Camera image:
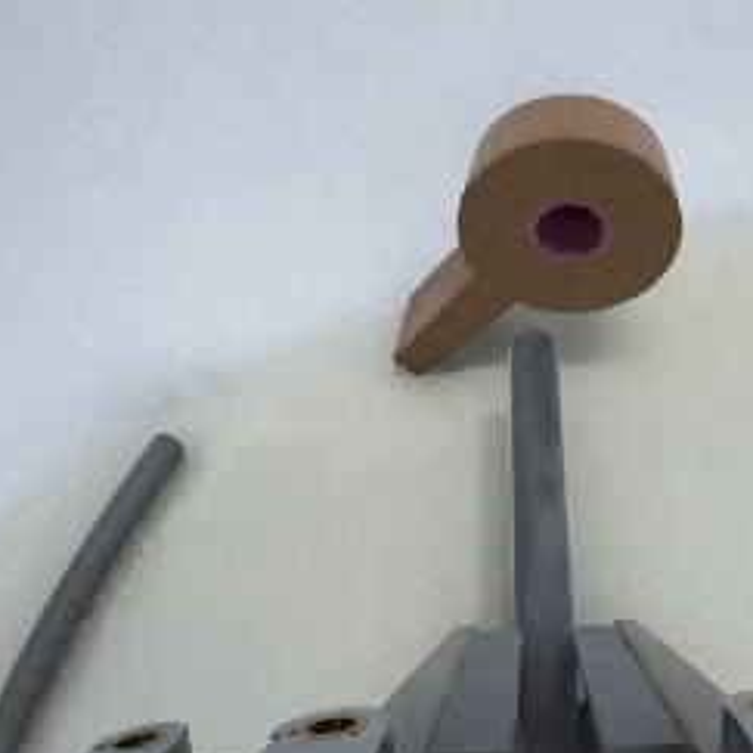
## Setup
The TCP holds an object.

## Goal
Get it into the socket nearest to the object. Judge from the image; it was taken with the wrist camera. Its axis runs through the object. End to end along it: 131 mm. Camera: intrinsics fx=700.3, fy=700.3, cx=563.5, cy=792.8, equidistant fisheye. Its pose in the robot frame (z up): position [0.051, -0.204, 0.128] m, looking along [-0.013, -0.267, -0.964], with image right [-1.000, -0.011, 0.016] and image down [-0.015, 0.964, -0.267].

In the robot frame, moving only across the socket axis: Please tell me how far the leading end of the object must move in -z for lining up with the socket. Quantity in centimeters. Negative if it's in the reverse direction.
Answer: -1.98
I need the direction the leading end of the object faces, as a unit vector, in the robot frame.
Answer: [0.06, -0.99, 0.11]
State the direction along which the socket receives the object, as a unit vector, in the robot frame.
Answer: [0.00, -1.00, 0.00]
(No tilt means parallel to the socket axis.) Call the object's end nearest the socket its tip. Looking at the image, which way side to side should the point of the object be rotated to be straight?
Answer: Right
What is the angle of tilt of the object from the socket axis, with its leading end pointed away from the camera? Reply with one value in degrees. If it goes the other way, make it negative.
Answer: -6
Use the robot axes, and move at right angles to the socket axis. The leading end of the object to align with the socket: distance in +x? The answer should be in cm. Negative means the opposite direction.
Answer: -0.79
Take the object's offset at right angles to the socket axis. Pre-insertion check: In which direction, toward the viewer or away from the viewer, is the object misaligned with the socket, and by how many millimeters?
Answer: Away from the viewer, 20.0 mm
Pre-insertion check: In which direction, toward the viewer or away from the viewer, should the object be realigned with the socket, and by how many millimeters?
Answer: Toward the viewer, 20.0 mm
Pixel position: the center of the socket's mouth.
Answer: (569, 231)
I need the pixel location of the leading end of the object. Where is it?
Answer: (532, 341)
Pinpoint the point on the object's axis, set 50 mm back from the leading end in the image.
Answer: (540, 517)
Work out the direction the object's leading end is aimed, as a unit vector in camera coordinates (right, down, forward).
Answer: [-0.05, -0.99, 0.15]
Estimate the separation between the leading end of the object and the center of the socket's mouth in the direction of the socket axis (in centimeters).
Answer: 1.98 cm
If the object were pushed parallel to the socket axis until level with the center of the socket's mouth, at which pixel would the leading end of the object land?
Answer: (535, 296)
